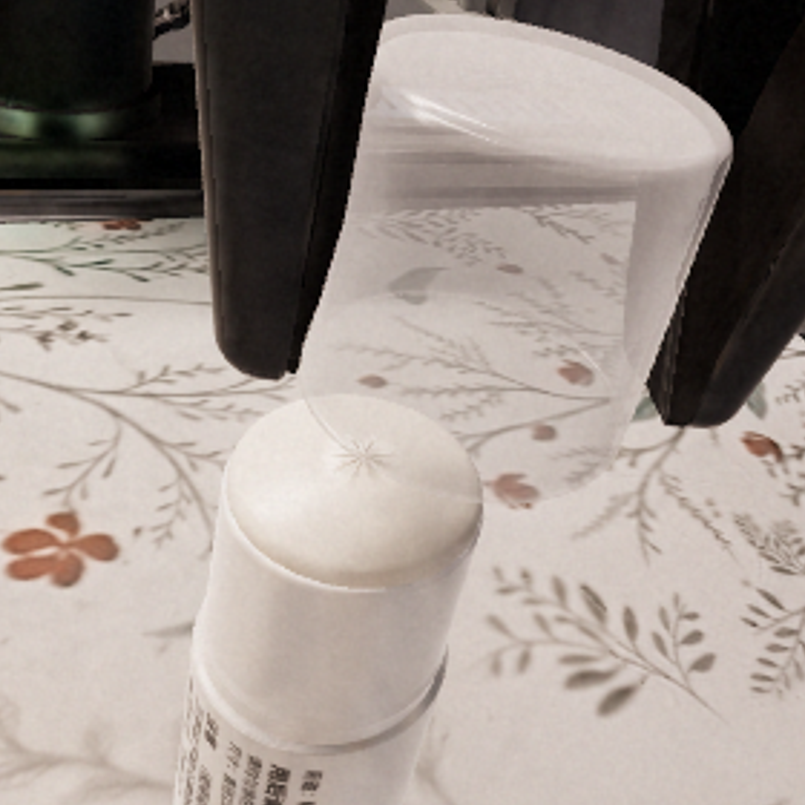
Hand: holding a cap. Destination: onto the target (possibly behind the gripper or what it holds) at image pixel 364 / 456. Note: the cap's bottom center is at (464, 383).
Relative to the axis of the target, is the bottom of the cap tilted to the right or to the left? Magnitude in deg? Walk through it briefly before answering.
Bottom at (464, 383)
20 mm back along its center line: (530, 153)
If it were straight, that would be at (528, 150)
The difference has a component of 2.3 px to the right
At about 14.72 px/mm, that's 2.3 / 14.72 = 0.2 mm
Its top leans asin(0.2 / 20) = 1° that way, so its bottom points to the left
Answer: left, 1 degree
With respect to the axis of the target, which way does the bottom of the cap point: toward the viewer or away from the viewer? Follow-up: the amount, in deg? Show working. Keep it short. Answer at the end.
If it were straight, the cap would be seen about 54° from end-on
It's seen about 53° from end-on
Its top leans 54 - 53 = 1° toward the viewer, so its bottom points away from the viewer
Answer: away, 1 degree
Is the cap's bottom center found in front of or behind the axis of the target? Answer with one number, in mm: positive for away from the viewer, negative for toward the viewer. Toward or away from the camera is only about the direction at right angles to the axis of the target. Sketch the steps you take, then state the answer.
Bottom at (464, 383), target at (364, 456)
Gap along the axis ≈ 12.6 mm
Pushed straight on, it lands at (432, 500)
Its miss has a component of 27.0 px toward the viewer
Scale that way ≈ 7.98 px/mm
Offset = 27.0 / 7.98 = 3.4 mm
Answer: -3.4
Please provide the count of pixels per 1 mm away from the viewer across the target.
7.7
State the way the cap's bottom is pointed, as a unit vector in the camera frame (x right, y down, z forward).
[-0.25, 0.83, 0.50]
